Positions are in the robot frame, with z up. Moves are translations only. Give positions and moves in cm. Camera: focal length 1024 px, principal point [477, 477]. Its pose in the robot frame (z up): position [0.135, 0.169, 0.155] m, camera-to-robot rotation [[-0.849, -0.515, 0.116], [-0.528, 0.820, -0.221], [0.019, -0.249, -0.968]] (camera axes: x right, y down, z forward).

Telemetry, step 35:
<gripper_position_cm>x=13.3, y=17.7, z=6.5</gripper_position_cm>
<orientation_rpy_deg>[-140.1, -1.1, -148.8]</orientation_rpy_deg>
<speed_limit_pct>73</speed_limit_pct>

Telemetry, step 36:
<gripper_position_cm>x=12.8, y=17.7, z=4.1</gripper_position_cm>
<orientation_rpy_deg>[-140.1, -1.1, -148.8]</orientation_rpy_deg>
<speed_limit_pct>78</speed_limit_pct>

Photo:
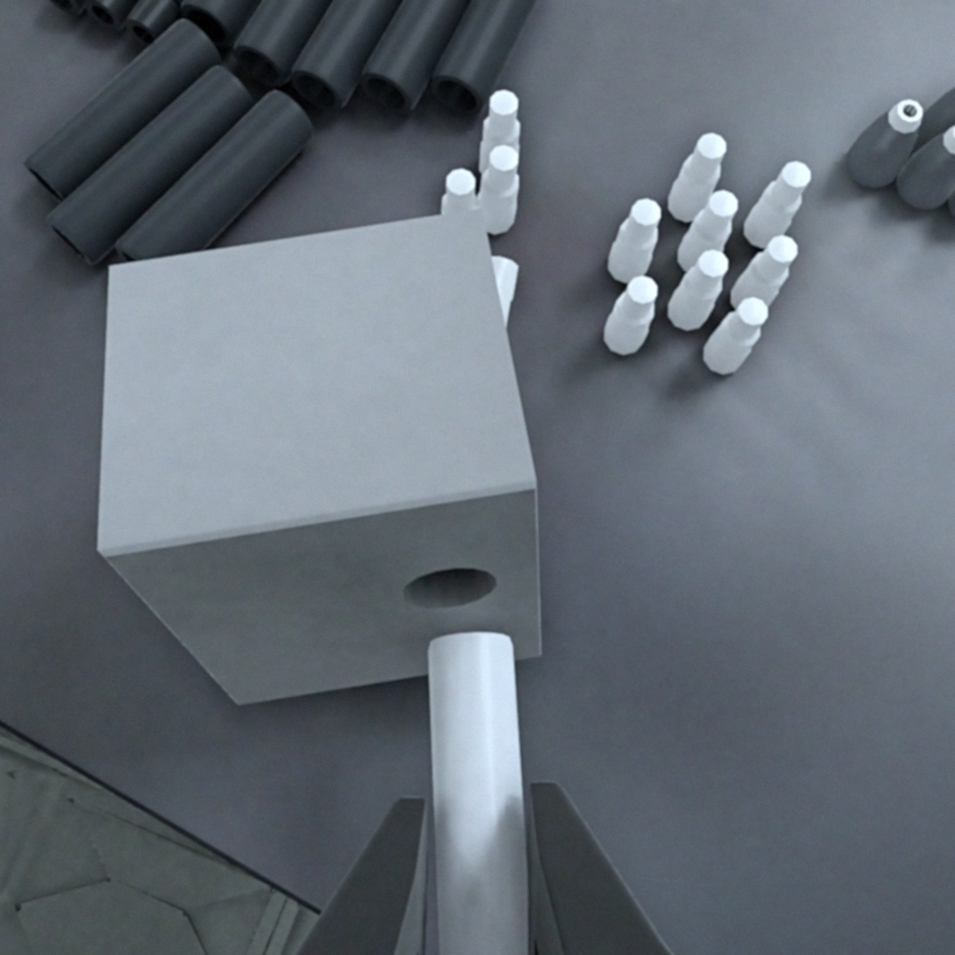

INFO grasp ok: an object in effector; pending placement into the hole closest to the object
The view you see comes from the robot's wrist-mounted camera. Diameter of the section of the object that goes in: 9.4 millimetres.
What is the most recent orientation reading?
[-140.1, -1.1, -148.8]
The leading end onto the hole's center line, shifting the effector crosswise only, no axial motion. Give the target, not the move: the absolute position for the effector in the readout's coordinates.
x=13.1, y=17.6, z=5.0
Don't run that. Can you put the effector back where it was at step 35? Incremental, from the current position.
x=0.5, y=0.0, z=2.4
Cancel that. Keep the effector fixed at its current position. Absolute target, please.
x=12.8, y=17.7, z=4.1
